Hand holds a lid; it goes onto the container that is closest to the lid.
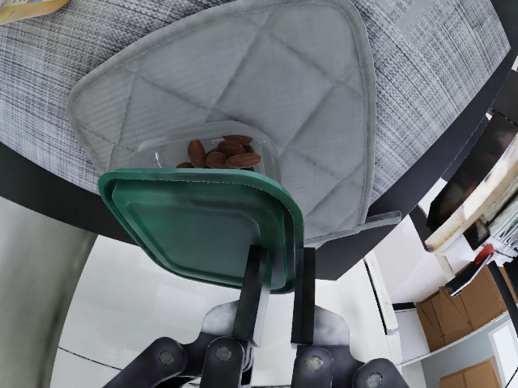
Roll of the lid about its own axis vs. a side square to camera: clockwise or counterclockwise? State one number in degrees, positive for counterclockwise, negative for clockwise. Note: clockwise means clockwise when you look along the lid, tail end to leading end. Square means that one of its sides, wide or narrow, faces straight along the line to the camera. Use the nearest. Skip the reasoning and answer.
29

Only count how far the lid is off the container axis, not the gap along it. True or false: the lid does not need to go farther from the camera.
False

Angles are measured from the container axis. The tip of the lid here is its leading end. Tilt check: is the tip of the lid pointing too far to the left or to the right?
right

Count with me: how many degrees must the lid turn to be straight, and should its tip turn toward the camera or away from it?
8 degrees, away from the camera.
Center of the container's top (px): (209, 204)
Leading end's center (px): (205, 238)
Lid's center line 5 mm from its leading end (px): (201, 246)
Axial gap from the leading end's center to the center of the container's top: 31 mm
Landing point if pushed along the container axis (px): (212, 194)
